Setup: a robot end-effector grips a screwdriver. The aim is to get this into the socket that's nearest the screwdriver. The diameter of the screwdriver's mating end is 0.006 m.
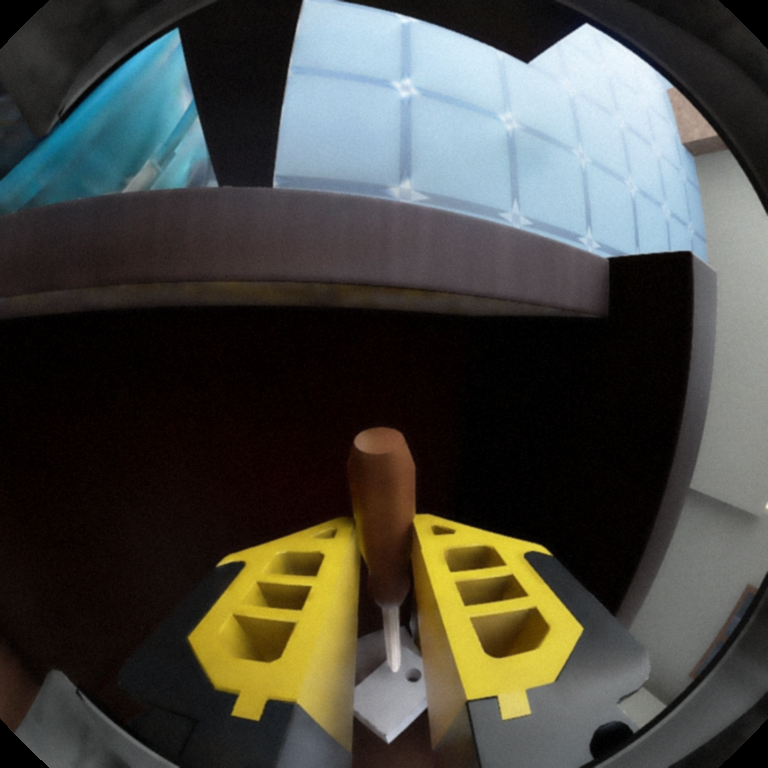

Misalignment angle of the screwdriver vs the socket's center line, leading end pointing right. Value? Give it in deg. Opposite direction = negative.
-0.2

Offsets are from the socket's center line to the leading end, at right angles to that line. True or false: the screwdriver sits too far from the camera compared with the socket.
True

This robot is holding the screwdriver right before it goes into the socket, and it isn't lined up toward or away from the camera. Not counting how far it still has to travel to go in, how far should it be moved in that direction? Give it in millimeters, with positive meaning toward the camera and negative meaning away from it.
+2 mm

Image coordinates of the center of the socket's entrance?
(413, 675)

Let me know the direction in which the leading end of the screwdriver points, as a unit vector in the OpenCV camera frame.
[0.05, 0.92, 0.39]

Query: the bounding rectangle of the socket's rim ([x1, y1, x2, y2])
[404, 668, 421, 682]

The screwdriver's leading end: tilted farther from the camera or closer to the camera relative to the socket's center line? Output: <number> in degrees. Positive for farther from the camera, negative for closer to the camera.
-0.9

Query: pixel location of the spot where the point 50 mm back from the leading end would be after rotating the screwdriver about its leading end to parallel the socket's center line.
(391, 627)

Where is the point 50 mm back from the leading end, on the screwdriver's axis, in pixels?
(391, 625)

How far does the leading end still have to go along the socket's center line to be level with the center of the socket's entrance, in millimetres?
5 mm

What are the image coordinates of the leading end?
(395, 669)

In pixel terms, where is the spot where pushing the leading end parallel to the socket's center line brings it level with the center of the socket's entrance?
(395, 672)

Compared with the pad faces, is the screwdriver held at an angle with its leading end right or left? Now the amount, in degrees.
right, 0.4°
